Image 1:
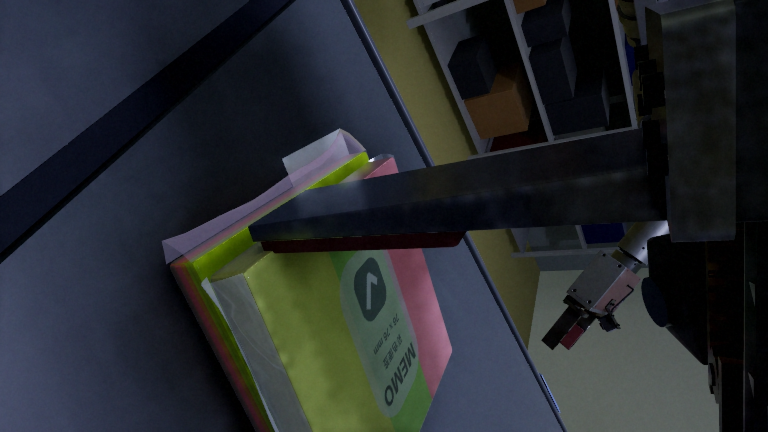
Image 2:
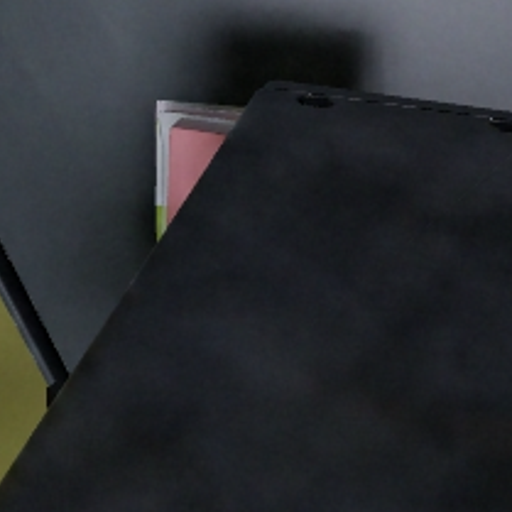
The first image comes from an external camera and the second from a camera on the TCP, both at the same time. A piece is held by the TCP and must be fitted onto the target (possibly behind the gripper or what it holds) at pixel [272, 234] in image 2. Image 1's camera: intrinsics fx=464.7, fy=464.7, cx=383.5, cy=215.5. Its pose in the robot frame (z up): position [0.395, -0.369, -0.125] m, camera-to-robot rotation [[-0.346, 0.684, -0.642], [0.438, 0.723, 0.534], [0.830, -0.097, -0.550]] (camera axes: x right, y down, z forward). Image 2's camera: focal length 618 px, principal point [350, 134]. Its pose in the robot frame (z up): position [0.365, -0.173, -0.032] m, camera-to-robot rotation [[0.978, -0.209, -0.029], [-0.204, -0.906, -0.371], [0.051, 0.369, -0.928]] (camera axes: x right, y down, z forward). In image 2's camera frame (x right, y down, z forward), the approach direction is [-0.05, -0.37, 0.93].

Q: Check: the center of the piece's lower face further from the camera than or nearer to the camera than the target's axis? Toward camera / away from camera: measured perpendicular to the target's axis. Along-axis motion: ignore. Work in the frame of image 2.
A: Nearer

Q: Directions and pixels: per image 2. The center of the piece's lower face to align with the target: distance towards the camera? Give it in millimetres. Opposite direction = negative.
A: -2.8
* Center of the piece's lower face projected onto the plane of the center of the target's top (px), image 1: [336, 326]

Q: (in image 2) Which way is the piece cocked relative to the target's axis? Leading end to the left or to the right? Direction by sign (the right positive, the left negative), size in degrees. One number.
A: 6

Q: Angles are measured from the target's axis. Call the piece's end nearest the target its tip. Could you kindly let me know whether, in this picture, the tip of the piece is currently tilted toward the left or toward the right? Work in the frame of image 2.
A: The tip is tilted toward the right.

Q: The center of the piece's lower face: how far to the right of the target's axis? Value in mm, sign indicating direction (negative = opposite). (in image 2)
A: 6.6

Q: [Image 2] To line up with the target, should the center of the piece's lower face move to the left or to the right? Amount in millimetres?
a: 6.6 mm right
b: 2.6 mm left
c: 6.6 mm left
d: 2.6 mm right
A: c
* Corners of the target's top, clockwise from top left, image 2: [153, 116], [401, 136], [372, 335], [155, 324]
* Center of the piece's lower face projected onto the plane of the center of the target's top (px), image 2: [292, 229]
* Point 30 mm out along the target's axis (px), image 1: [431, 307]
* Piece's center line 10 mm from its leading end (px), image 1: [384, 326]
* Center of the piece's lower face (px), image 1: [354, 327]
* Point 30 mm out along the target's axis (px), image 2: [265, 287]
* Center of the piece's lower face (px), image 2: [291, 239]

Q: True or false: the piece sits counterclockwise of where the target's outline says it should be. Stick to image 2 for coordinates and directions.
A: False.

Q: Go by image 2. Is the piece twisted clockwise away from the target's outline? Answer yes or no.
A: Yes
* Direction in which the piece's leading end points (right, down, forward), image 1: [-0.88, 0.13, 0.46]
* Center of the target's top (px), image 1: [345, 306]

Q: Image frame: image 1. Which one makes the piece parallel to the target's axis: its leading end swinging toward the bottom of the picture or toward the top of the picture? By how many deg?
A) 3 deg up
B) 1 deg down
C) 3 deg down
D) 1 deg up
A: A
